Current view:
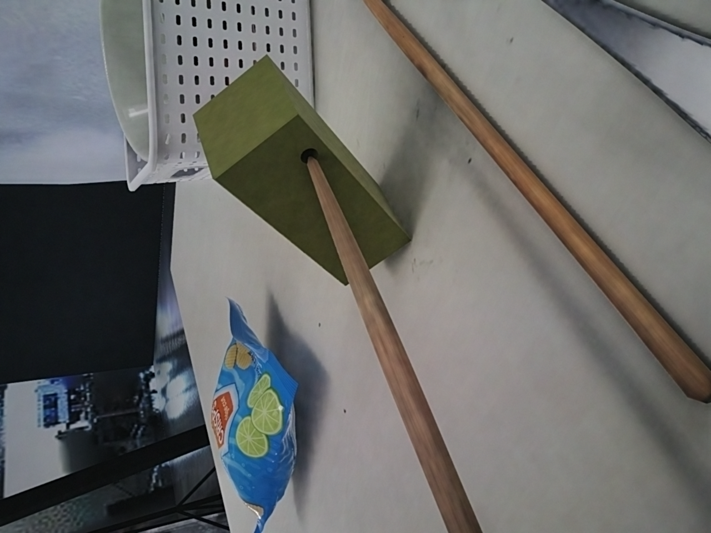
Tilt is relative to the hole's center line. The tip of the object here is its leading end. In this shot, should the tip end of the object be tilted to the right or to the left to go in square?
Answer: It should be tilted to the left.
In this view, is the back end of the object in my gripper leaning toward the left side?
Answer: Yes
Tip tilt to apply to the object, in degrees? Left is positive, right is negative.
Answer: +3°
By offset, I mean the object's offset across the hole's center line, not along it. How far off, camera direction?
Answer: 0.7 mm too far from the camera.
